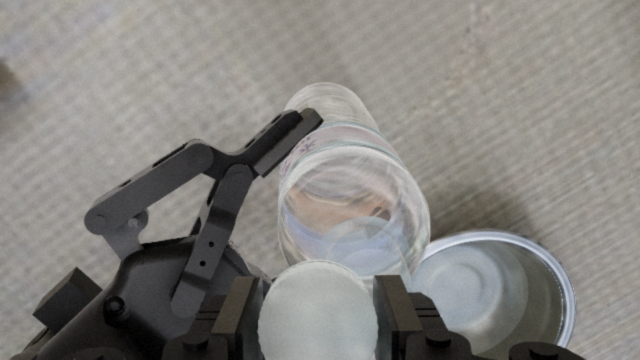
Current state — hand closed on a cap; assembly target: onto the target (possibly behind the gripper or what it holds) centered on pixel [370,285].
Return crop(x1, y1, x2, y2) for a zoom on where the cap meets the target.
crop(210, 70, 500, 360)
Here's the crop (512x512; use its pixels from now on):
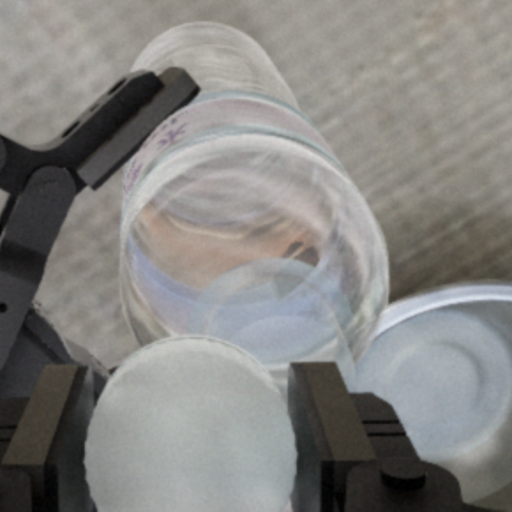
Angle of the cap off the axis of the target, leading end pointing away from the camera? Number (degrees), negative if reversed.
+20
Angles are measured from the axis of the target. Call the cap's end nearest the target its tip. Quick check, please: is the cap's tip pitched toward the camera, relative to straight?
No
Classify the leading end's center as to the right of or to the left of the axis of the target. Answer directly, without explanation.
left
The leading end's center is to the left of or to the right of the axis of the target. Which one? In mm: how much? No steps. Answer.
16.4 mm left
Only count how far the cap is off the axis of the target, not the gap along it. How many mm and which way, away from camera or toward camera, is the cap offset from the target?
3.9 mm toward the camera.
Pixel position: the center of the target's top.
(283, 380)
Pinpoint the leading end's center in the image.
(191, 434)
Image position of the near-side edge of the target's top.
(271, 315)
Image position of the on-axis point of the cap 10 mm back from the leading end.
(189, 449)
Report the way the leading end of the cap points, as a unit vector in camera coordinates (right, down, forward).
[0.02, 0.02, 1.00]
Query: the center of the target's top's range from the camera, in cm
17.9 cm
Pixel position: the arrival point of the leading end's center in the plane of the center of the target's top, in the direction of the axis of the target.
(185, 380)
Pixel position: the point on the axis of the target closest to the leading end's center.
(299, 435)
